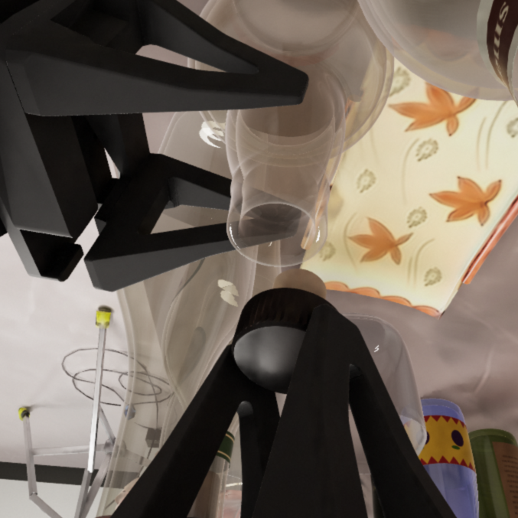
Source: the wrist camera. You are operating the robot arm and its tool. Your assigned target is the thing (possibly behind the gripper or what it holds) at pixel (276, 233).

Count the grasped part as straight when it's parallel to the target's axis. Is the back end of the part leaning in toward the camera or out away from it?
toward
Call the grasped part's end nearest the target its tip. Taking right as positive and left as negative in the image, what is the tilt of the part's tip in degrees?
6°
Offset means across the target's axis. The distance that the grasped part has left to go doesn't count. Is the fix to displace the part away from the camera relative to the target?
No
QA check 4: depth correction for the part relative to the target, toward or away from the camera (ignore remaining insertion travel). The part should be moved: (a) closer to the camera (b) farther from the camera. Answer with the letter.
a
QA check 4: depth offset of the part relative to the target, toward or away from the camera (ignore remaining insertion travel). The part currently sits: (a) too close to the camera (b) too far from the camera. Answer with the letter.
b
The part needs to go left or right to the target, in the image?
Left
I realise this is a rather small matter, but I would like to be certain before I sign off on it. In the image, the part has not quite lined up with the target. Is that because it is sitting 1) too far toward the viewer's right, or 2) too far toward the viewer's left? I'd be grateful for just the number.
1
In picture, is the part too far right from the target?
Yes
